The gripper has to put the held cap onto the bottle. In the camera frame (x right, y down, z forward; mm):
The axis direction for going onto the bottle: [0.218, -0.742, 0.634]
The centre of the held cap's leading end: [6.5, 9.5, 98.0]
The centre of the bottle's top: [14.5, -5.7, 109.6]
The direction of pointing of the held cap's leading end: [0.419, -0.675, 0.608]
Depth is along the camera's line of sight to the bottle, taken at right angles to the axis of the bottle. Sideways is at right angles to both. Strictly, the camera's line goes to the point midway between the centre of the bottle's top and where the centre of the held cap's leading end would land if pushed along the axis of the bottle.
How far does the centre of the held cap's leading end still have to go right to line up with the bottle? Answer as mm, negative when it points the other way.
4

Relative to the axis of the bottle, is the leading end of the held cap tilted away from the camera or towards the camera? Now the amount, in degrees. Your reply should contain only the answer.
Away, 0.7 degrees

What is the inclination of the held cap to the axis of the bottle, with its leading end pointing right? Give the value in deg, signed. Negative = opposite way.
12.2

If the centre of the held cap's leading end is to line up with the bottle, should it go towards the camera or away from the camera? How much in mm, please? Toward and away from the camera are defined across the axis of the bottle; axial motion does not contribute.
Towards, 1 mm
